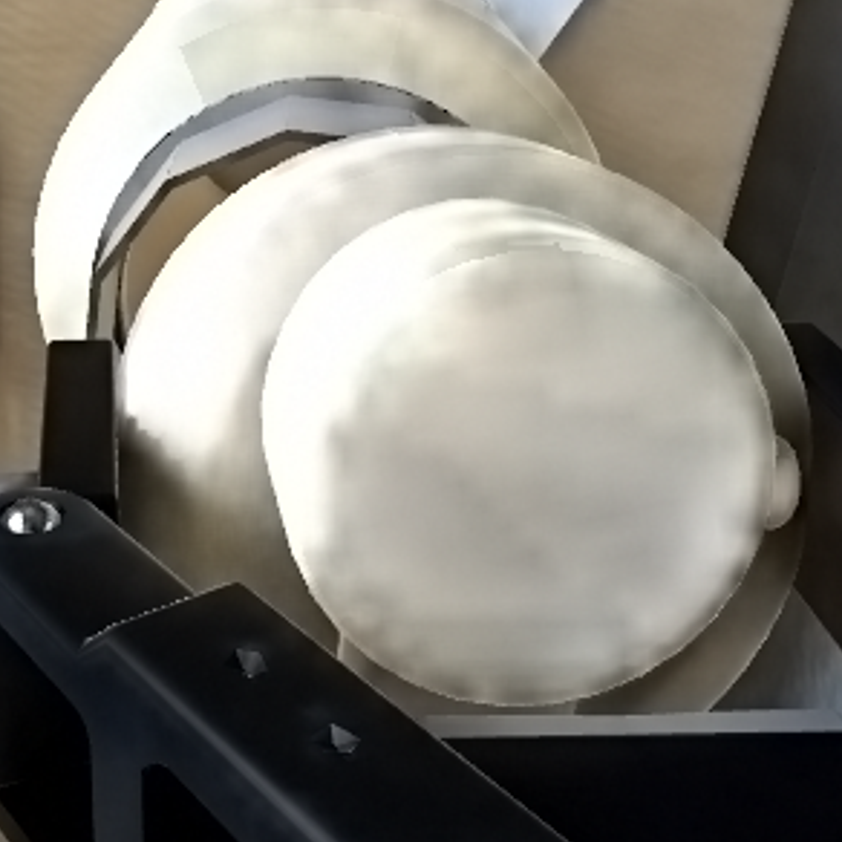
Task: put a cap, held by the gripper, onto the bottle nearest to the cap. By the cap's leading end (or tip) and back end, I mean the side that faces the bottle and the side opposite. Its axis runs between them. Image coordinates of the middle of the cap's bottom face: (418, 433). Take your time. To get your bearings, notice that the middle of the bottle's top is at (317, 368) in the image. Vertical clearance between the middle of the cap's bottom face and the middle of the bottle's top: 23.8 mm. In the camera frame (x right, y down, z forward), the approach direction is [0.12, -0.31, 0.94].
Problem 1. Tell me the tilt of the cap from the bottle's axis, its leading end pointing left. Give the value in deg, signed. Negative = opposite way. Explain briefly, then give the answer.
Leading end at (418, 433)
30 mm back along its center line: (477, 525)
If it were straight, that would be at (439, 555)
The difference has a component of 40.3 px right
At about 10.73 px/mm, that's 40.3 / 10.73 = 3.8 mm
Its back end leans asin(3.8 / 30) = 7° that way, so its leading end points left
Final answer: 7
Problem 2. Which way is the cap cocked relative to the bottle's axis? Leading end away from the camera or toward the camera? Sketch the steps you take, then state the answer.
Leading end at (418, 433)
30 mm back along its center line: (477, 525)
If it were straight, that would be at (439, 555)
The difference has a component of 25.1 px toward the camera
At about 9.49 px/mm, that's 25.1 / 9.49 = 2.6 mm
Its back end leans asin(2.6 / 30) = 5° that way, so its leading end points away from the camera
Final answer: away
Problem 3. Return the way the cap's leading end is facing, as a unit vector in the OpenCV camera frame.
[0.01, -0.22, 0.98]
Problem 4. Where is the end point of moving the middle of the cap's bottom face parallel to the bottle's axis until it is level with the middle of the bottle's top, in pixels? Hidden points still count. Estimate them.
(406, 361)
